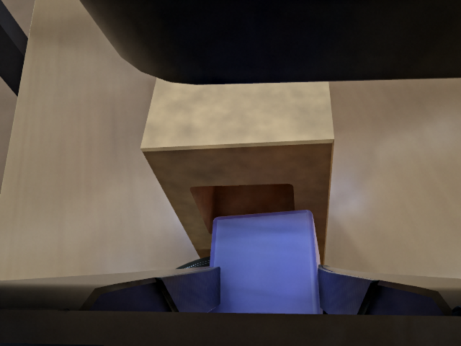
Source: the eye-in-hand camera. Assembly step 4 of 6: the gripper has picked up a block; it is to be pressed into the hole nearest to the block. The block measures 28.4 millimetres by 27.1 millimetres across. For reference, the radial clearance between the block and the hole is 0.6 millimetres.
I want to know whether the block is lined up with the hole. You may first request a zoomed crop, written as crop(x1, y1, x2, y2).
crop(140, 86, 400, 346)
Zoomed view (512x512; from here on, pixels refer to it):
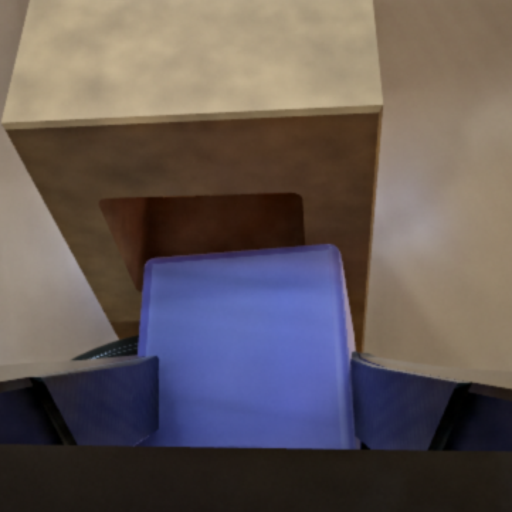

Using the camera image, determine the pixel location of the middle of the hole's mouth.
(210, 248)

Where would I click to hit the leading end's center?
(255, 294)

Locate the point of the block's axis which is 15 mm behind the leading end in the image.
(256, 391)

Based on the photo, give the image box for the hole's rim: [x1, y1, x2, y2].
[95, 192, 307, 292]

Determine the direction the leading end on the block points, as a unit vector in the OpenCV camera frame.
[0.05, -0.81, 0.58]

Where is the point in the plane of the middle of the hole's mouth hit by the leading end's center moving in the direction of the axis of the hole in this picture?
(255, 260)

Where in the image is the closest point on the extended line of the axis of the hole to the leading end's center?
(208, 282)

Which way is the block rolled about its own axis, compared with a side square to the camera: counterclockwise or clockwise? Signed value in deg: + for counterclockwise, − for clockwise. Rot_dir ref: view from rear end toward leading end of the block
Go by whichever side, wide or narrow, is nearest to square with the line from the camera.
9.2

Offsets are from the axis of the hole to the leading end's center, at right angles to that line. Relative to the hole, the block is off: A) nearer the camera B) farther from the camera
B

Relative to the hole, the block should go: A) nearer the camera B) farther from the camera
A

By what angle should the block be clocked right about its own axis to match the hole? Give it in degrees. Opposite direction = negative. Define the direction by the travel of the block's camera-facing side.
5.0

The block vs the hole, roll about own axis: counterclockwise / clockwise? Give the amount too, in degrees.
5.0 degrees counterclockwise

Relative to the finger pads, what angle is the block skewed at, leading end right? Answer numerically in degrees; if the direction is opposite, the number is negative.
0.4

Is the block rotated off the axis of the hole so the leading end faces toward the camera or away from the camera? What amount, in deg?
1.3 degrees away

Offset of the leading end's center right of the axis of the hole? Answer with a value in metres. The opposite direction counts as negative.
0.0069

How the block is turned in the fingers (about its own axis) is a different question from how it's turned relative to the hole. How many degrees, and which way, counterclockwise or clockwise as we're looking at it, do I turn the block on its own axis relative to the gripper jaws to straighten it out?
8.7 degrees clockwise

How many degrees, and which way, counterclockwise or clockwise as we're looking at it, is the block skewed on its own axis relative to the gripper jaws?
8.7 degrees counterclockwise

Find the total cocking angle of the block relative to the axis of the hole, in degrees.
1.6
